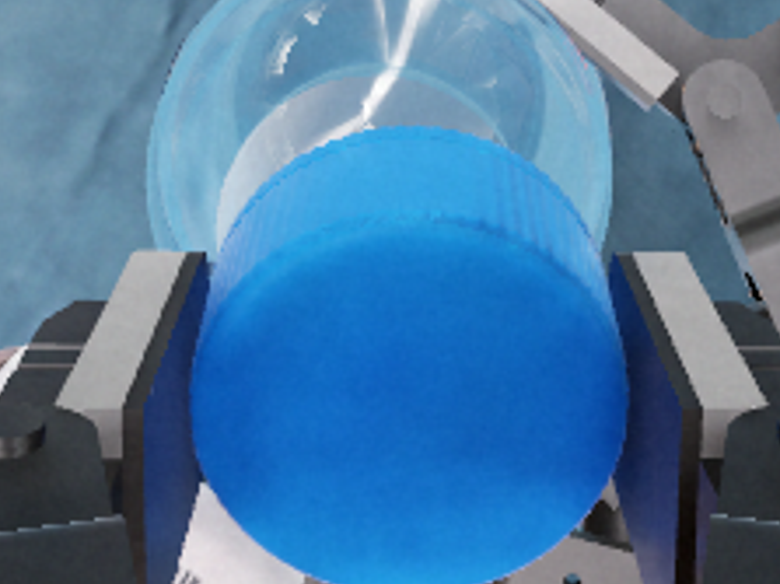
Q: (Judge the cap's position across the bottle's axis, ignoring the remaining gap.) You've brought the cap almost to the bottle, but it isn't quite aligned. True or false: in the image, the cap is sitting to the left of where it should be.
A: False
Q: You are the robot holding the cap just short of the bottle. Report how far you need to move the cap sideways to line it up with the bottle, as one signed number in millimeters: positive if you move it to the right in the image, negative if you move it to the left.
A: -3.8 mm
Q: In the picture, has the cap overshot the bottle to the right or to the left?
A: It has overshot to the right.
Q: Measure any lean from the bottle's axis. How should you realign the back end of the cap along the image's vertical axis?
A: Tilt it up
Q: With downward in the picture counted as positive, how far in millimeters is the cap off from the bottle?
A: +6.5 mm
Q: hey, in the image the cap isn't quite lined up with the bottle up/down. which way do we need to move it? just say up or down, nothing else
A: up
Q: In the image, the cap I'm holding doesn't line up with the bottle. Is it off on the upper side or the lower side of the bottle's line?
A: lower
